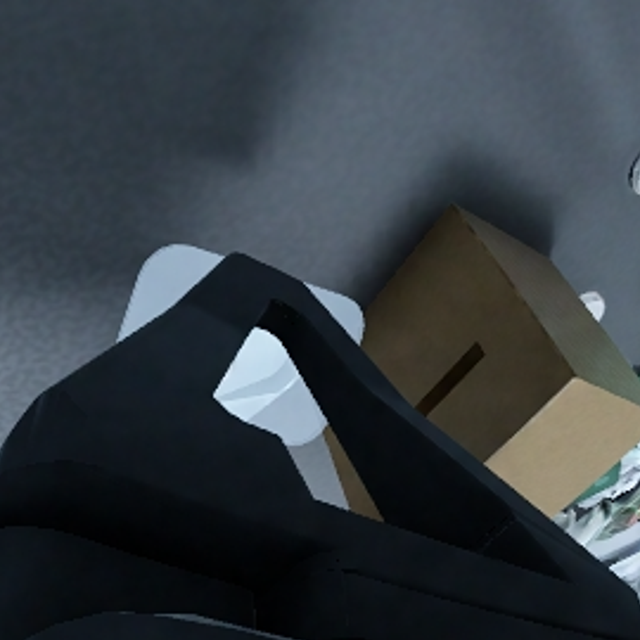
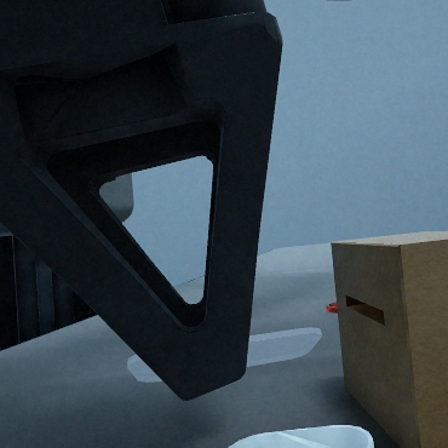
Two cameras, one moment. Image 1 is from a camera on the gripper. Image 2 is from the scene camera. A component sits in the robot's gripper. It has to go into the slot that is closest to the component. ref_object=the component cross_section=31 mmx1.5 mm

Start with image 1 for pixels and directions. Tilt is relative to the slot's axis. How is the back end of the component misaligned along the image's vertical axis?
Tilted down

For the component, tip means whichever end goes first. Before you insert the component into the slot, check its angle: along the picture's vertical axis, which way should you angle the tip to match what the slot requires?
Down

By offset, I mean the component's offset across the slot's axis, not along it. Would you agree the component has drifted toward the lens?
No

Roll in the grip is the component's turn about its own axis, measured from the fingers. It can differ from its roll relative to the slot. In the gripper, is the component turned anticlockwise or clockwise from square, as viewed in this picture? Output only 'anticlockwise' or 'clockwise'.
anticlockwise

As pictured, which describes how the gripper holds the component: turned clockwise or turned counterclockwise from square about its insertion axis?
It's held turned counterclockwise from square.

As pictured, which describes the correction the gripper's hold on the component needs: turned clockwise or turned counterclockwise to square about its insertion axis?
It needs to be turned clockwise.

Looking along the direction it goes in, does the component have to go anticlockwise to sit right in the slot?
No

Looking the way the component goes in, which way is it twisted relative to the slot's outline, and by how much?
Counterclockwise, 26°
